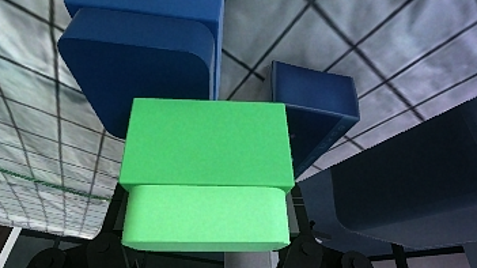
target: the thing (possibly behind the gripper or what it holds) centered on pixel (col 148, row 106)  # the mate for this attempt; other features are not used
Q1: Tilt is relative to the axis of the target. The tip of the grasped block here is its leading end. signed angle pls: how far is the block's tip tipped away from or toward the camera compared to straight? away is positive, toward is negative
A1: -3°
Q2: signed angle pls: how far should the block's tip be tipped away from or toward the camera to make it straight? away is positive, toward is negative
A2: +3°
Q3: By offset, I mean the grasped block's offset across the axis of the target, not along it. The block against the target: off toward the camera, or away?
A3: away
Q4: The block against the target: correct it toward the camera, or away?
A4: toward the camera
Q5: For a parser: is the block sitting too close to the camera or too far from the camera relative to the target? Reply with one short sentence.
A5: It is too far from the camera.
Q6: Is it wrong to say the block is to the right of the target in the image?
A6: No
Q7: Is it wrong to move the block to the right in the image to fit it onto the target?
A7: Yes
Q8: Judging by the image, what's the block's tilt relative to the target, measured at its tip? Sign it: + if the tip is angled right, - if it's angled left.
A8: -6°
